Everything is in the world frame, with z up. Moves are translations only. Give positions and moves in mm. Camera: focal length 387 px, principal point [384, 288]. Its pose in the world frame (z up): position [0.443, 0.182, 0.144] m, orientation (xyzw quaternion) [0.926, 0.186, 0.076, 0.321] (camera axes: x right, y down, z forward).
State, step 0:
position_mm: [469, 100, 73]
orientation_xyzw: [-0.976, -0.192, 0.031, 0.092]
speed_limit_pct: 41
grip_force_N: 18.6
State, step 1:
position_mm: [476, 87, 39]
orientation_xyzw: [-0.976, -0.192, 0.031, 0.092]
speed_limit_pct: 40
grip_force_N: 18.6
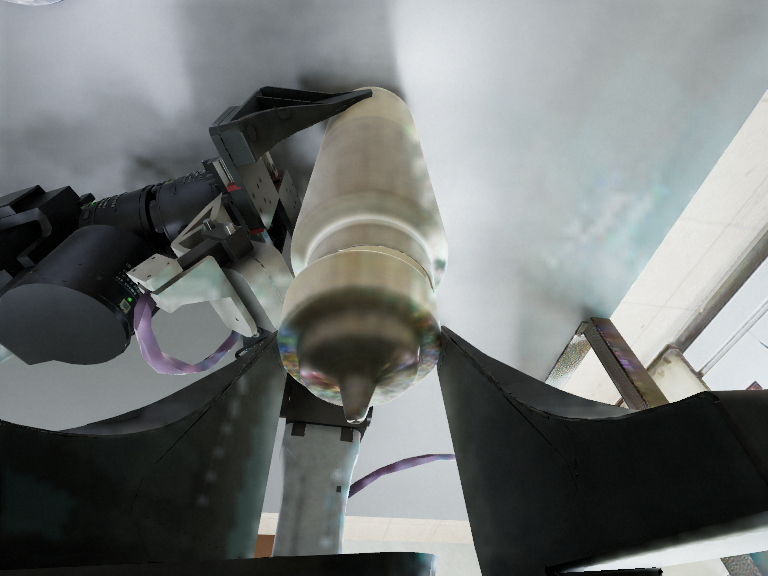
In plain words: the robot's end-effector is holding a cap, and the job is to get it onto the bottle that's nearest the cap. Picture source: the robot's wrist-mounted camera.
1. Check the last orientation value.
[-0.976, -0.192, 0.031, 0.092]
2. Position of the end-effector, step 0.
[469, 100, 73]
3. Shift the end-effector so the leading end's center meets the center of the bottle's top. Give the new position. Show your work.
Now at [476, 87, 39]
Move by [2, 4, -5]
x: 476 + 2 = 478
y: 87 + 4 = 91
z: 39 - 5 = 34
=> [478, 91, 34]
